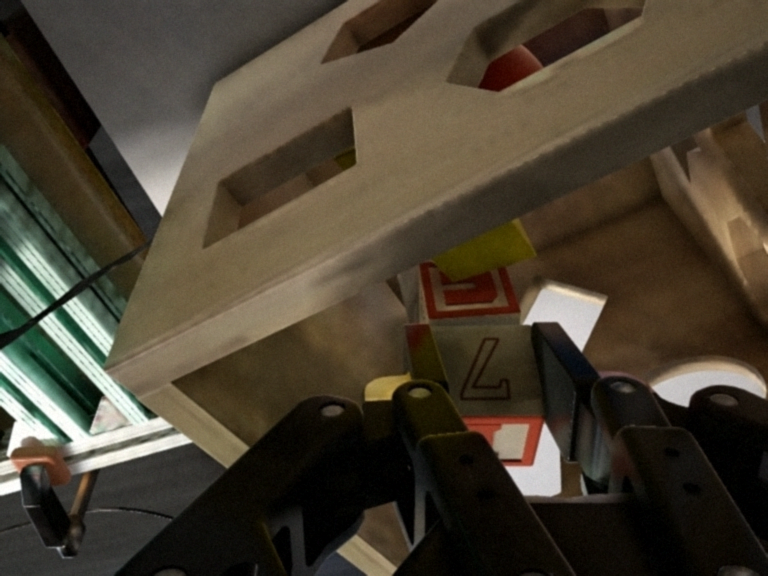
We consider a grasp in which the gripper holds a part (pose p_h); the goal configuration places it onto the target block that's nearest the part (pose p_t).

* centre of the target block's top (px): (473, 349)
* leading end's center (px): (477, 353)
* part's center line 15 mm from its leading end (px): (480, 396)
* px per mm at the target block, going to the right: 3.0
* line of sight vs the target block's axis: 46°
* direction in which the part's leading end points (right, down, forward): [0.04, -0.76, 0.65]
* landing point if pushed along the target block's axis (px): (471, 327)
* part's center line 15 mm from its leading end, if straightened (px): (486, 390)
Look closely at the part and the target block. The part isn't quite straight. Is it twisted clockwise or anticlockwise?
anticlockwise
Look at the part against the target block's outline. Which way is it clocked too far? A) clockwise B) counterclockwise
B
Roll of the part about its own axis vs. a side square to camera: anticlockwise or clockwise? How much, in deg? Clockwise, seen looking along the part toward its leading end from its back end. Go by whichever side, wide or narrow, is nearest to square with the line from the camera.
5° clockwise
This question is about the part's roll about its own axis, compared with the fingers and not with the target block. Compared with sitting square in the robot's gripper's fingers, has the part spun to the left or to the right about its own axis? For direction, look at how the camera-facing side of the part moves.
left
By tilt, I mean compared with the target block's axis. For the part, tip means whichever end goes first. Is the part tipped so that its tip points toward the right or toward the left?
Its tip points toward the right.
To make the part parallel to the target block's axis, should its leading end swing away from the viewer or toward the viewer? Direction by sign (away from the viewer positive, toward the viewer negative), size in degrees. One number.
9
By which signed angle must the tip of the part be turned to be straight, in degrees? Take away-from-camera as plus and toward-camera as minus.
+9°
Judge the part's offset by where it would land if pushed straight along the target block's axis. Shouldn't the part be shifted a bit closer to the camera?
No
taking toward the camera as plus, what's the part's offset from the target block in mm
+9.8 mm
